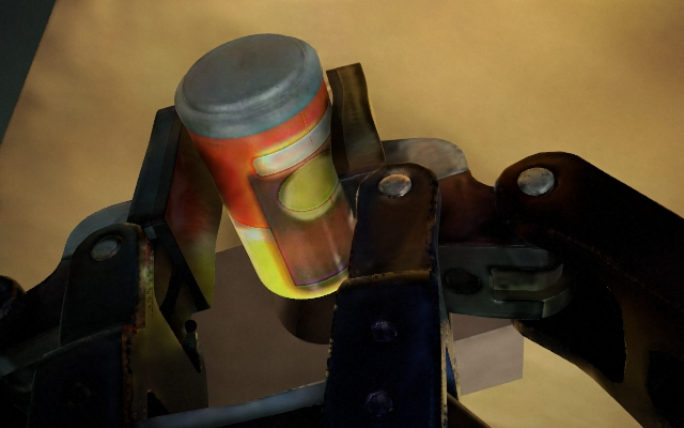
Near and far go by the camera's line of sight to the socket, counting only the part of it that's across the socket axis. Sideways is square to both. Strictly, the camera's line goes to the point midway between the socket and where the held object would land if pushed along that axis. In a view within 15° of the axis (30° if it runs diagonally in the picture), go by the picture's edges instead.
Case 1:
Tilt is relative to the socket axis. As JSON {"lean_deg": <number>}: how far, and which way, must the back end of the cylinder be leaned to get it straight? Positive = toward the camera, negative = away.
{"lean_deg": 11}
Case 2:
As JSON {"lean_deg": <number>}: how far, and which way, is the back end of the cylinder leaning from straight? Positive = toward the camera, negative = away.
{"lean_deg": -11}
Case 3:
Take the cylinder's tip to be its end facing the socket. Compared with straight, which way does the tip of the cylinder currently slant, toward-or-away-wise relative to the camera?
Toward the camera
